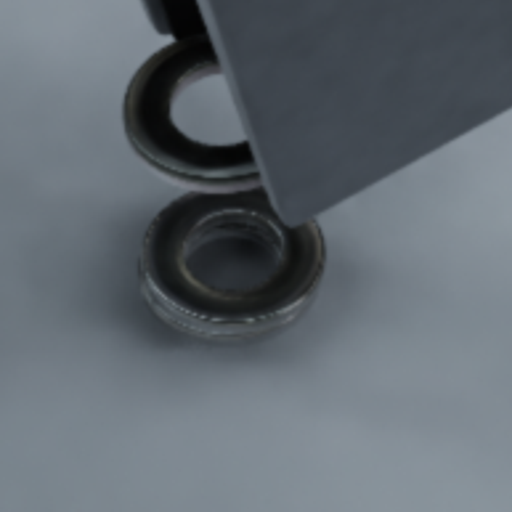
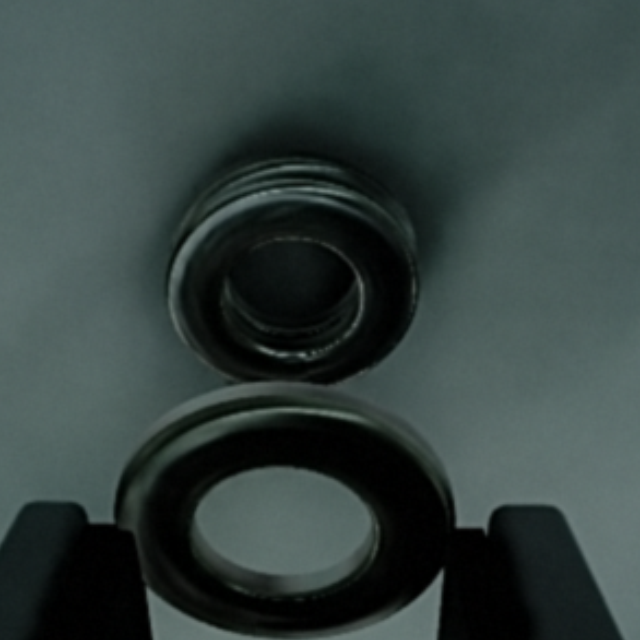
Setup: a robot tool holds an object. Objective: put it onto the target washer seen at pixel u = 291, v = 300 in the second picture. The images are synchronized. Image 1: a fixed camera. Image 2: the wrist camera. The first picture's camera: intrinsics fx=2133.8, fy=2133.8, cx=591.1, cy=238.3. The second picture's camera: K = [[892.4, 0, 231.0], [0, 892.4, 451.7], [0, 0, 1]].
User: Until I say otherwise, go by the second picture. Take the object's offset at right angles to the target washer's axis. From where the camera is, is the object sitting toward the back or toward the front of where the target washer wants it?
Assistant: front

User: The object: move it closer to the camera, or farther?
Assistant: Farther

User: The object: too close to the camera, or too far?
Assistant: Too close

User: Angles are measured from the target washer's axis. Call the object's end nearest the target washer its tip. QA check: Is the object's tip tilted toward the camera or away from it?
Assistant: The tip is tilted 4° away from the camera.
